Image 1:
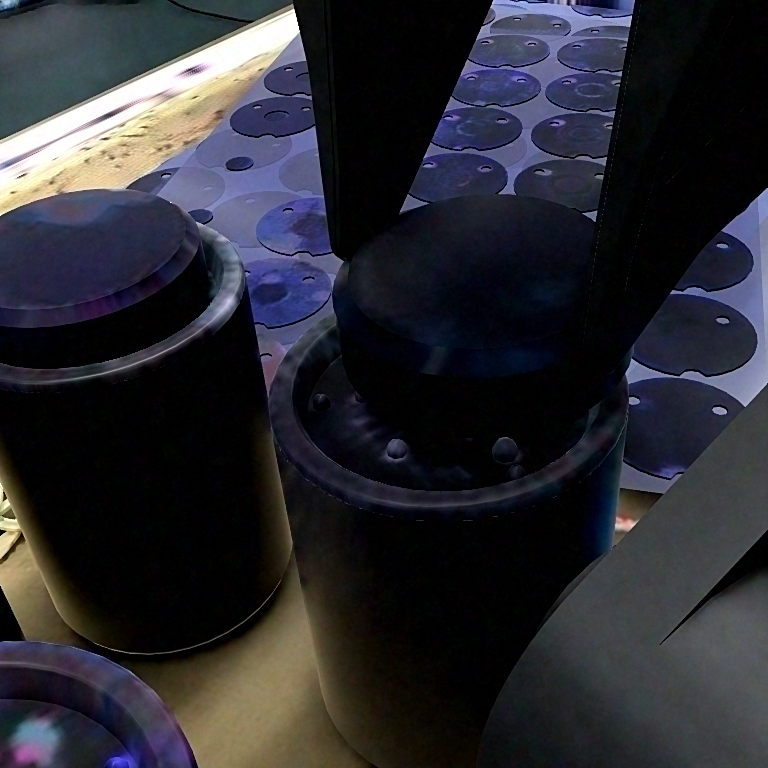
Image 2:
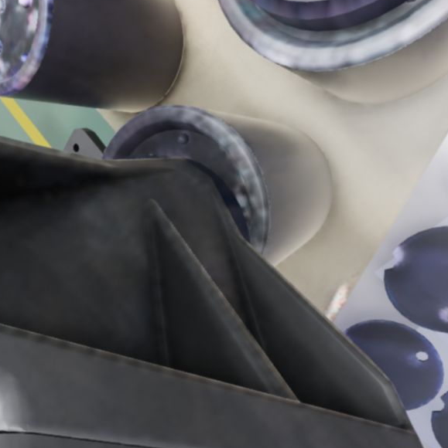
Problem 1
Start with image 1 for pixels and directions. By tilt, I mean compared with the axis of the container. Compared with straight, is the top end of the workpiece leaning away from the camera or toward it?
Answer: Toward

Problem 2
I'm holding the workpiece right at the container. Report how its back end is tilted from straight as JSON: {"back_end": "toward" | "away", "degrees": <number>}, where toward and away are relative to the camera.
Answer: {"back_end": "toward", "degrees": 2}

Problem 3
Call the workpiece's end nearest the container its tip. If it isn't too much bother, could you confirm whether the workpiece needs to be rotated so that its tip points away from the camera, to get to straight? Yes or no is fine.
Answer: No

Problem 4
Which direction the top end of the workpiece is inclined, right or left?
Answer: It is inclined to the left.

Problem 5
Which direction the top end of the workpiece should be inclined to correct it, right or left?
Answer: It should be inclined to the right.

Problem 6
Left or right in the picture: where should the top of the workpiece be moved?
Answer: Right

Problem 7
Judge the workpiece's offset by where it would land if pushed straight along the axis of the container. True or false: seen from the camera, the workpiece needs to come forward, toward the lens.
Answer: True

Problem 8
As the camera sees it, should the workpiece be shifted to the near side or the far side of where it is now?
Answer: the near side

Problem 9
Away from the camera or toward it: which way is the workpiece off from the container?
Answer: away

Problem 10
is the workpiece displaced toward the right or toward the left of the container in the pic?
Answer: toward the right
